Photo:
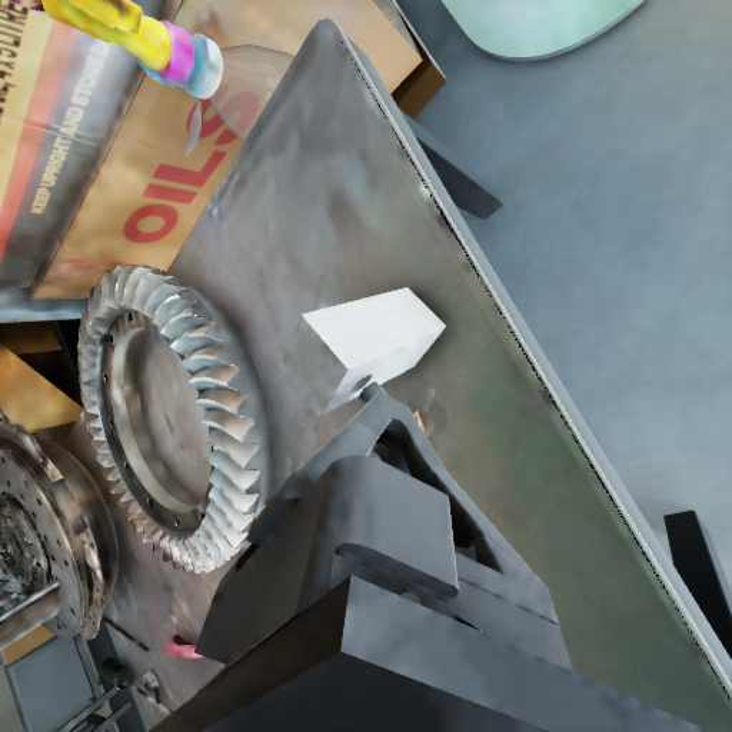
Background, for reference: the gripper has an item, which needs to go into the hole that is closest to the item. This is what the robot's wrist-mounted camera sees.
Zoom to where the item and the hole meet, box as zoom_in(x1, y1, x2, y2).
zoom_in(270, 300, 420, 450)
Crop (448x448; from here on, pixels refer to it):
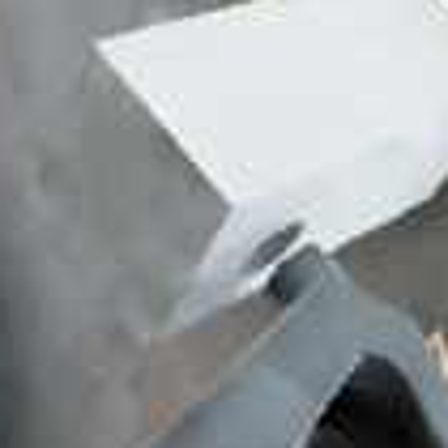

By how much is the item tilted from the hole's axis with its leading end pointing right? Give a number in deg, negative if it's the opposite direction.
-1

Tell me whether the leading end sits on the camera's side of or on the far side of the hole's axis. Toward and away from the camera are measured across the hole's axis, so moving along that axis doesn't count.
camera's side

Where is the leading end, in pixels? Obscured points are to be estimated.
x=289, y=265

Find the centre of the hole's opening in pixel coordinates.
x=272, y=249

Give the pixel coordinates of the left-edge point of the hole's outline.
x=240, y=277

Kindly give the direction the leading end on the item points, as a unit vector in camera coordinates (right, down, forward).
[-0.64, -0.71, 0.30]

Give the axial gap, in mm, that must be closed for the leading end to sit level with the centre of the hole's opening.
6.0 mm

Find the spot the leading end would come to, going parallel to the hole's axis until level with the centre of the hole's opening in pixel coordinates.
x=262, y=233

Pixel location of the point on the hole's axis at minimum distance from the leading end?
x=298, y=279
